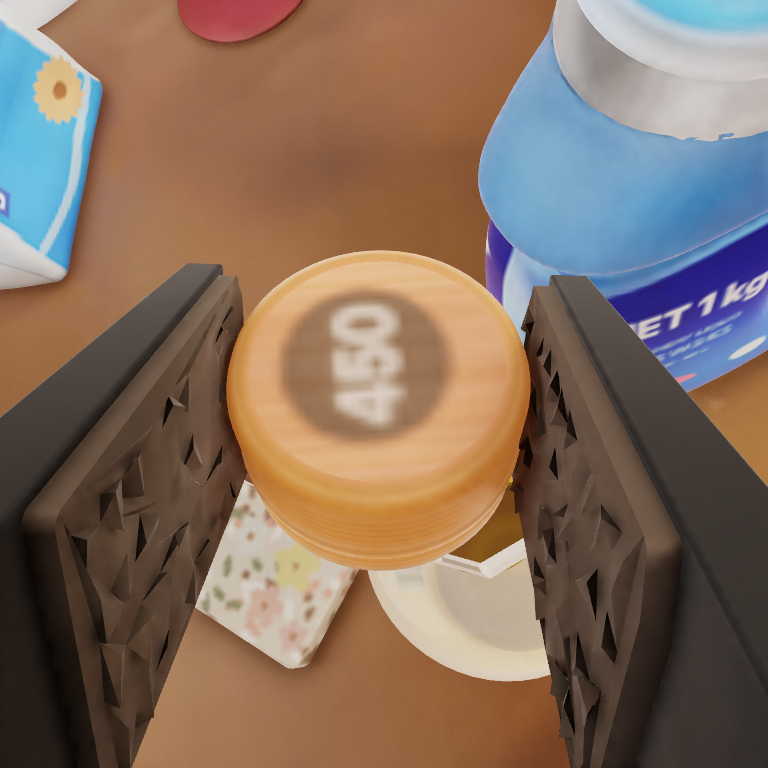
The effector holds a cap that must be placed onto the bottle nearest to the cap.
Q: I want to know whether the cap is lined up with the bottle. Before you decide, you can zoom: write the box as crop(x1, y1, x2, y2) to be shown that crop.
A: crop(220, 240, 640, 660)
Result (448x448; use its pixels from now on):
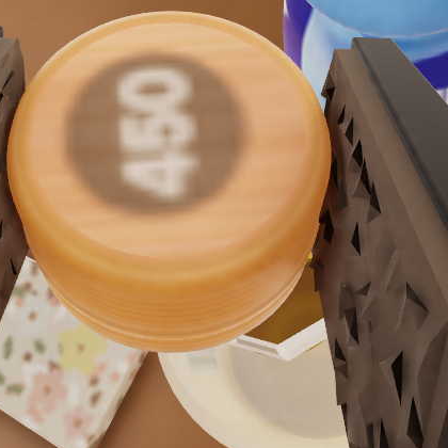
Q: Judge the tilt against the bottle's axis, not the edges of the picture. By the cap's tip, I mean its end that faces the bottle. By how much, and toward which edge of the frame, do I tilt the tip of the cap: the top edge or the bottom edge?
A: 11° toward the top edge
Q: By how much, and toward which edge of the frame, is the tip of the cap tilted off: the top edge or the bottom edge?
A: 11° toward the bottom edge
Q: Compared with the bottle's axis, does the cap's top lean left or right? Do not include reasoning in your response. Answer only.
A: Right
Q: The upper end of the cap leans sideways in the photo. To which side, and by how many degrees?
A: Right, 11°
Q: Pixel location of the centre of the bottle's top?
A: (267, 268)
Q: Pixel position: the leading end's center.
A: (172, 215)
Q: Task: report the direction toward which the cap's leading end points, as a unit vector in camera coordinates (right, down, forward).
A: [0.02, 0.49, 0.87]
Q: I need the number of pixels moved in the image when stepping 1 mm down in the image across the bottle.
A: 6.3
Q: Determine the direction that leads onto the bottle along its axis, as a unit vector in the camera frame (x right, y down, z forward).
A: [0.22, 0.31, 0.92]
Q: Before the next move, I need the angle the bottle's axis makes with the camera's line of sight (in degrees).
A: 12°
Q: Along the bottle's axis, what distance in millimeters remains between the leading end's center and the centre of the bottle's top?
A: Can't tell exactly when looking along the axis: roughly 32 to 46 mm. A look from the side would help.
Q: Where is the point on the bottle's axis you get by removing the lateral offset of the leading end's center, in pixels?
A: (229, 209)
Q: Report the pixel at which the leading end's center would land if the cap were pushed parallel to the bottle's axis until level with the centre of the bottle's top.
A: (225, 272)
